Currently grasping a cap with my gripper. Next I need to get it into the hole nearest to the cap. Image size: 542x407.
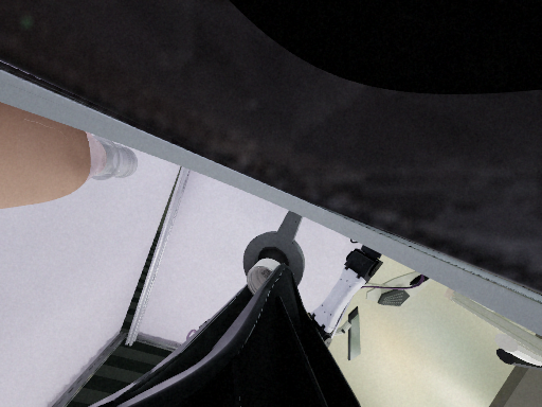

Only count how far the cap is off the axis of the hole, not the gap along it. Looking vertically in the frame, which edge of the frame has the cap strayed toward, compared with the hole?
The bottom edge

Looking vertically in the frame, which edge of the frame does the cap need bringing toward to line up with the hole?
The top edge

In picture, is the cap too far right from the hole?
Yes

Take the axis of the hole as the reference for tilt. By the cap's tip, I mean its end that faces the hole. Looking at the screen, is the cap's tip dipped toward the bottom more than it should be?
No

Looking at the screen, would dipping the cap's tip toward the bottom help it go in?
Yes
